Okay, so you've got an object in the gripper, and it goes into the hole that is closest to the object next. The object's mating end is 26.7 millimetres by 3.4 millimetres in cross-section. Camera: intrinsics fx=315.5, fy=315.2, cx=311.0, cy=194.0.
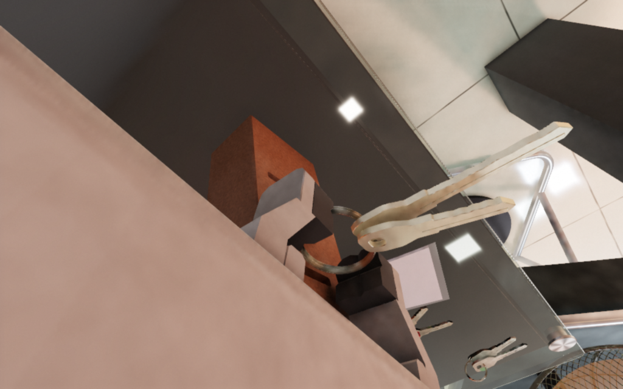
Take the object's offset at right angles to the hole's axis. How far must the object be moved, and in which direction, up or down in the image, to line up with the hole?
4.7 mm down
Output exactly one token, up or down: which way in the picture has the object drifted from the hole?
up
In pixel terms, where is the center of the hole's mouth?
(306, 270)
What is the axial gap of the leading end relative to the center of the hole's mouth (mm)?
2.3 mm
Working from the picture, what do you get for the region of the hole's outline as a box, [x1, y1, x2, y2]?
[277, 252, 331, 287]
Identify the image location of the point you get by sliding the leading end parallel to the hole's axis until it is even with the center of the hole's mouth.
(298, 259)
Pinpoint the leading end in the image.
(303, 256)
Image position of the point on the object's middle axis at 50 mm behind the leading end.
(444, 193)
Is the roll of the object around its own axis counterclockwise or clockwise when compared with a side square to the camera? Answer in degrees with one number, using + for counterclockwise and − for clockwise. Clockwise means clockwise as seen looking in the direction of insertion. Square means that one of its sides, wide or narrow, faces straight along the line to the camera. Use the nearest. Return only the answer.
32
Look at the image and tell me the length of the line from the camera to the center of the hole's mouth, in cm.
11.2 cm
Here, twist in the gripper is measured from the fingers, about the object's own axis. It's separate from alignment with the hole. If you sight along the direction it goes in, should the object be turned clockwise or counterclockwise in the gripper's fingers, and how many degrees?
Counterclockwise, 9 degrees
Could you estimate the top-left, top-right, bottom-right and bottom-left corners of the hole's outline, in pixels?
(277, 252), (329, 278), (331, 287), (278, 262)
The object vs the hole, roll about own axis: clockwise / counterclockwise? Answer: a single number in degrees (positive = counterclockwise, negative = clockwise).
-22
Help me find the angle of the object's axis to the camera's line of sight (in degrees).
61°
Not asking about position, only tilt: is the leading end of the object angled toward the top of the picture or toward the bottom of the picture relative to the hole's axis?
up
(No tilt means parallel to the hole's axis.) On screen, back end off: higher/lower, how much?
Lower, 9°
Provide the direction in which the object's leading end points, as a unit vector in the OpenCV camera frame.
[-0.82, 0.43, 0.39]
